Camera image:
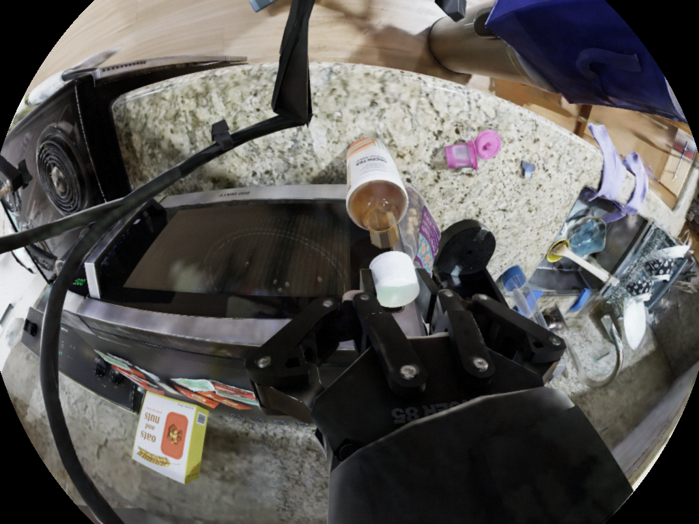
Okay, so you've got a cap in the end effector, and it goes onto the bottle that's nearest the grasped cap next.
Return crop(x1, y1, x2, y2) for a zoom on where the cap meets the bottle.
crop(280, 180, 440, 340)
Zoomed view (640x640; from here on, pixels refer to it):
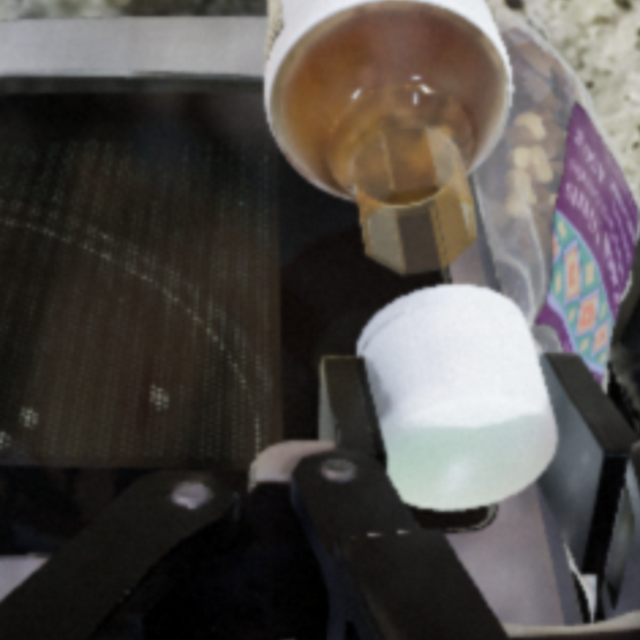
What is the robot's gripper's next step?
Tilt the cap's rear end 3.4° toward the camera, pivoting on its leading end. Shift the cap 8 mm away from the camera. Then slide it straight on.
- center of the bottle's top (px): [419, 229]
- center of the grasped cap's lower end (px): [442, 347]
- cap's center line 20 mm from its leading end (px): [456, 440]
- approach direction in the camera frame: [-0.02, -0.68, 0.73]
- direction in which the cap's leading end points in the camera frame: [-0.01, -0.73, 0.69]
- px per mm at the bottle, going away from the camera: 3.7
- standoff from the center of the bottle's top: 44 mm
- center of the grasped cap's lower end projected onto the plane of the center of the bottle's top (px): [412, 198]
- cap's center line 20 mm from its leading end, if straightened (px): [458, 435]
